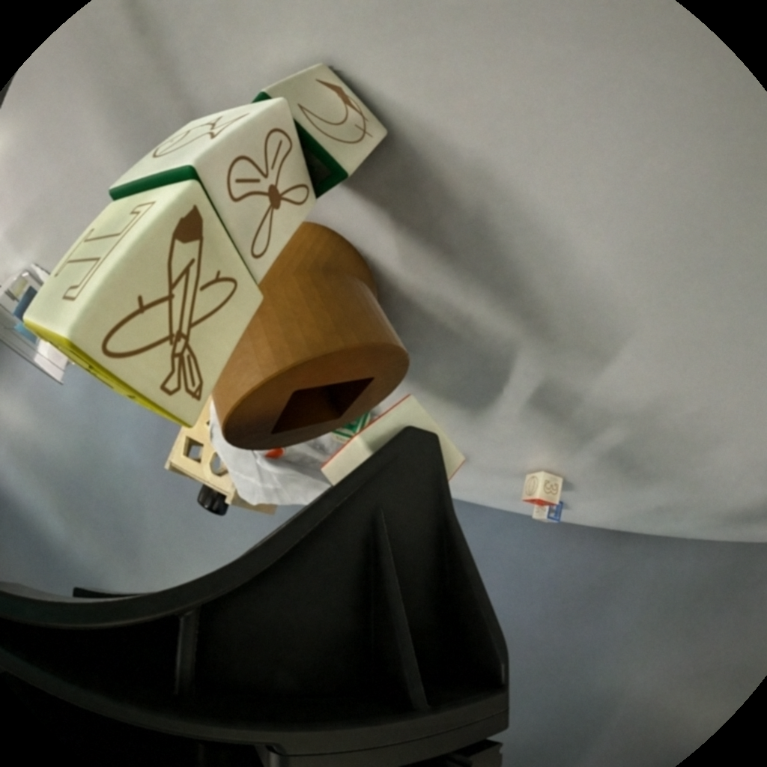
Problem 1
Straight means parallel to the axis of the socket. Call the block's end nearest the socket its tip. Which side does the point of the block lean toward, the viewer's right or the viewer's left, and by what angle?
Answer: The viewer's left, 14°

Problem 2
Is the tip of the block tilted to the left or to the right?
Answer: The tip is tilted to the left.

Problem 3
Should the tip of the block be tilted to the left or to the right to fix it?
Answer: The tip should be tilted to the right.

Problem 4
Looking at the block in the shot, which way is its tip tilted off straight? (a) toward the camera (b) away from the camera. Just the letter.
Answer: a

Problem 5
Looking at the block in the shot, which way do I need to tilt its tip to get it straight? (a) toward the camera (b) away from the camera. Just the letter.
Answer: b

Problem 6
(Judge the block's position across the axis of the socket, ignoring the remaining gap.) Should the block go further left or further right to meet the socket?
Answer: left

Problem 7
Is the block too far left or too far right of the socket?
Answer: right

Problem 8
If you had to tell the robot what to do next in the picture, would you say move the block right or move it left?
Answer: I'd say move it left.

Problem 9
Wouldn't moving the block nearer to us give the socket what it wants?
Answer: No

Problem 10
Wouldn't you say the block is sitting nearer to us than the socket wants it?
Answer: Yes

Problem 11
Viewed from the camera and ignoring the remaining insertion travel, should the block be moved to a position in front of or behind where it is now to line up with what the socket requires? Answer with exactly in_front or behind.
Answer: behind
